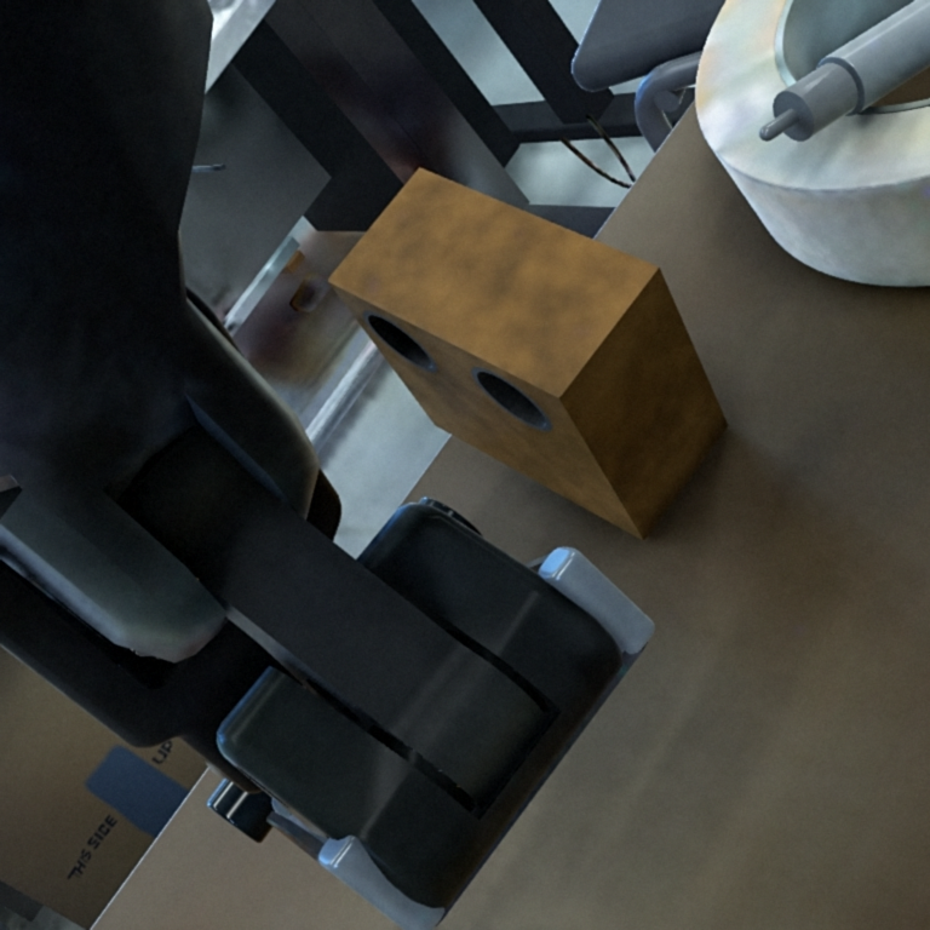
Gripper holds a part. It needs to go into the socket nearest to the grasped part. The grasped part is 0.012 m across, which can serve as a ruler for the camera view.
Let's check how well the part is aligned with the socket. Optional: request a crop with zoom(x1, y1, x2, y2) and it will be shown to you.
zoom(330, 310, 670, 650)
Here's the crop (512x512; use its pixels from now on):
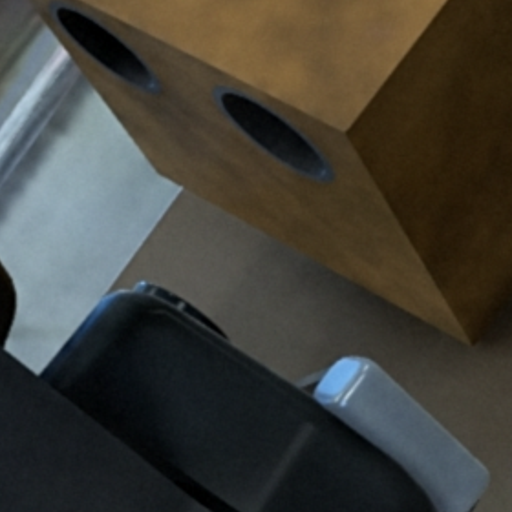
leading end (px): (187,317)
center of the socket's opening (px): (273,134)
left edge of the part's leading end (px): (138,282)
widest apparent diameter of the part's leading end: 120 px
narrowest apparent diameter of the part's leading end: 28 px
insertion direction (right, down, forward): [0.60, -0.78, 0.20]
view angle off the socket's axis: 75.3°
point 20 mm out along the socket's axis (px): (157,284)
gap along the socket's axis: 22 mm
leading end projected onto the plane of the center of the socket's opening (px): (317,148)

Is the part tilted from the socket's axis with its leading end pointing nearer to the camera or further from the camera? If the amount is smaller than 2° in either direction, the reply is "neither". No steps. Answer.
further

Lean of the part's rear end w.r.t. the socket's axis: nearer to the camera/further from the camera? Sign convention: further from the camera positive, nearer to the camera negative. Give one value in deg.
-3.8

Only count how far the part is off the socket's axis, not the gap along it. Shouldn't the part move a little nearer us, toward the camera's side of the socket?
No

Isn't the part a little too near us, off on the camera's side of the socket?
Yes
